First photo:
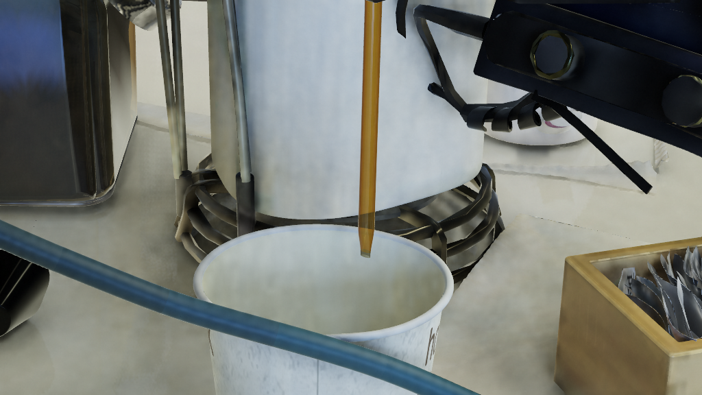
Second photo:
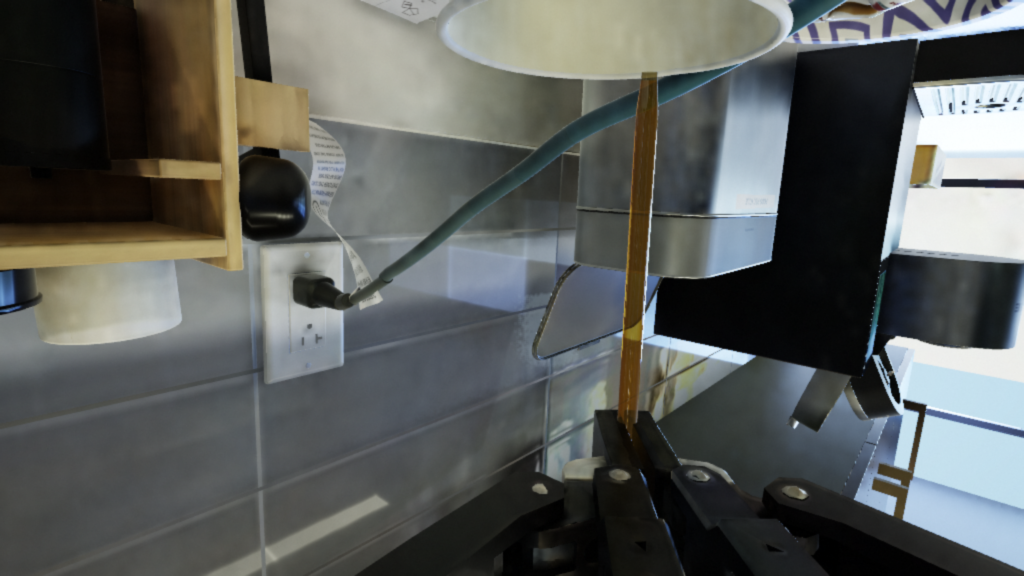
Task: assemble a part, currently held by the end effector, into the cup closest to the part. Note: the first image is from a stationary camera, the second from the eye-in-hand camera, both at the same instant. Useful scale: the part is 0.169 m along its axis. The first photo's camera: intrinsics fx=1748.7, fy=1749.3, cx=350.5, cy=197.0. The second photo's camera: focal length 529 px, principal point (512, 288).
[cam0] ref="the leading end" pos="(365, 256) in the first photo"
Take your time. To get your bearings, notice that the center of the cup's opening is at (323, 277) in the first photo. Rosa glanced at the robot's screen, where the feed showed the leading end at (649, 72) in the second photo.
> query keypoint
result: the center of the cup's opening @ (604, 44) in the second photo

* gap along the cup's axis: 8.7 mm
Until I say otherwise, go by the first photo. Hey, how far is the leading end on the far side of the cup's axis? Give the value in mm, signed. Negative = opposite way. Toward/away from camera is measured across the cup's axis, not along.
-0.6
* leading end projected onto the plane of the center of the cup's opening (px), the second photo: (652, 35)
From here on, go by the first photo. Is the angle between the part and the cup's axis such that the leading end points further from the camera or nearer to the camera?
further
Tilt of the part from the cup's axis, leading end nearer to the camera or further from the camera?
further
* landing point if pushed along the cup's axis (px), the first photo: (364, 278)
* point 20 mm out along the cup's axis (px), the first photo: (324, 224)
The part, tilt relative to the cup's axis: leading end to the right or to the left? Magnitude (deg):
0°
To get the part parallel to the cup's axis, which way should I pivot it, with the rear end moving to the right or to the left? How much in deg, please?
0°
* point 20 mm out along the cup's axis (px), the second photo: (599, 122)
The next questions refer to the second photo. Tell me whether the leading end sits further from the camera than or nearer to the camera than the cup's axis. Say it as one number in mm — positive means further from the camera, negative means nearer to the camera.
-7.3
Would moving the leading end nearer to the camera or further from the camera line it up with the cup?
further
